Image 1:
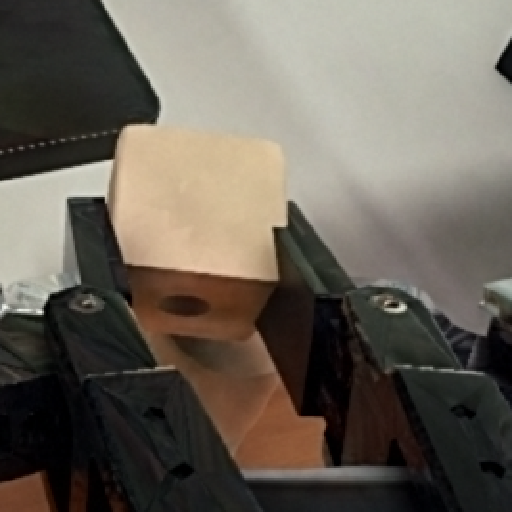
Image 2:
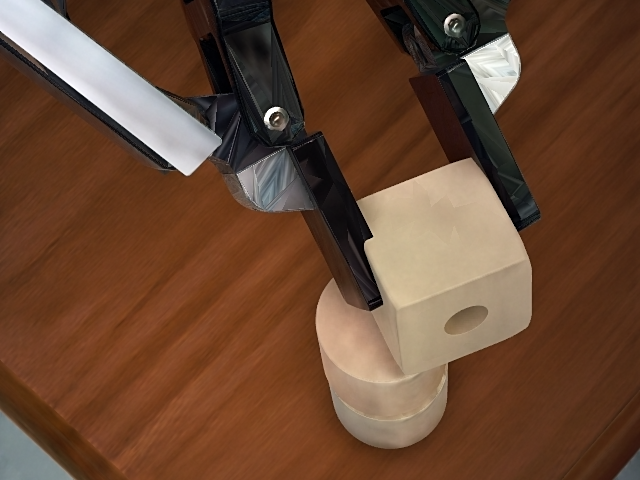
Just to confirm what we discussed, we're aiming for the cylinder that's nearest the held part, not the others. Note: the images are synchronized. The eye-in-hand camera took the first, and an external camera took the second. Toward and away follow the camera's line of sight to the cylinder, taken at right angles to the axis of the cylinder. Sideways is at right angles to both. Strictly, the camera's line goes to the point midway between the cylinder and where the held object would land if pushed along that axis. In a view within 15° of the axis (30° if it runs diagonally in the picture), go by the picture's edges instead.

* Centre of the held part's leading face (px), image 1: [174, 268]
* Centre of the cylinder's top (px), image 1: [231, 312]
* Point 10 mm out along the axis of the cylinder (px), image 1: [243, 283]
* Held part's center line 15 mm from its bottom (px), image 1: [187, 235]
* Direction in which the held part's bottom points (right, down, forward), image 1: [-0.06, 0.53, 0.85]
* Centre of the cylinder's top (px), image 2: [381, 319]
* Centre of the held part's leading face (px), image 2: [442, 304]
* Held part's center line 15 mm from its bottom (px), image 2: [439, 268]
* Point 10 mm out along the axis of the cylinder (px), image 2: [380, 305]
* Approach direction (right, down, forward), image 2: [0.04, 0.33, 0.94]
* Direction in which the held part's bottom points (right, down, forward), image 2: [0.10, 0.53, 0.84]
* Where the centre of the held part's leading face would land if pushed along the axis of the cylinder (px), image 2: [441, 313]
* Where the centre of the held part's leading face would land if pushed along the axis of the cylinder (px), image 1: [168, 287]
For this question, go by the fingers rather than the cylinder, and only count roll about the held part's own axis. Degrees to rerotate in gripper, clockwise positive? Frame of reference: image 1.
-8°
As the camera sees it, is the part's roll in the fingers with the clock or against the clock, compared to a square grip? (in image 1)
with the clock
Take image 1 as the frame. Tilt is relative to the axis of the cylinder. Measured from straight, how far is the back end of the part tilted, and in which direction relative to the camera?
13°, toward the camera
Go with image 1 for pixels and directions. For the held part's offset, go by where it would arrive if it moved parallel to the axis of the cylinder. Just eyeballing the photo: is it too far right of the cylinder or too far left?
It's too far left.
